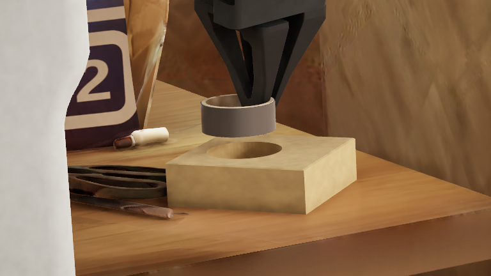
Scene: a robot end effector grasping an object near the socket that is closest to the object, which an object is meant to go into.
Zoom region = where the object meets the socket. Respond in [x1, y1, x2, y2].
[160, 70, 290, 200]
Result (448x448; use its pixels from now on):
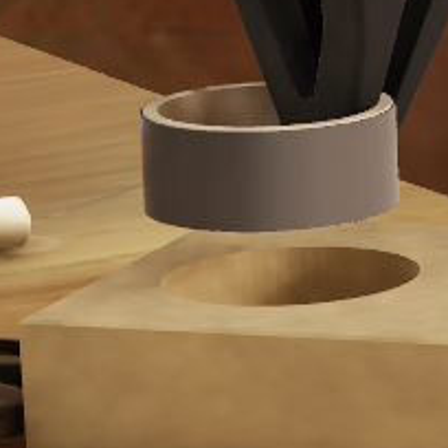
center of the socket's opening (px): [290, 275]
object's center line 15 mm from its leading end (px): [268, 121]
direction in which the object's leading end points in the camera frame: [0.04, 0.98, 0.21]
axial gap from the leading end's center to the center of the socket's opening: 11 mm
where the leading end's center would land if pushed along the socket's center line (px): [275, 268]

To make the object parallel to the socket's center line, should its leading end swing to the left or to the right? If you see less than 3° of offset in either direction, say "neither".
neither

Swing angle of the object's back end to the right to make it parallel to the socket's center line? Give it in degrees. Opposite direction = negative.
-1

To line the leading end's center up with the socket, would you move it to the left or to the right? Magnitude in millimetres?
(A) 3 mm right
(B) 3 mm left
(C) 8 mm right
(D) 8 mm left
A

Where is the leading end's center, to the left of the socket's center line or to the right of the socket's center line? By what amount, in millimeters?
left, 3 mm

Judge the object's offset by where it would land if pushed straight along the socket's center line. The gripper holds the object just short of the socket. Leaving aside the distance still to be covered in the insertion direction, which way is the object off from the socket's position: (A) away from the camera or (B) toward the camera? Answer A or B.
A
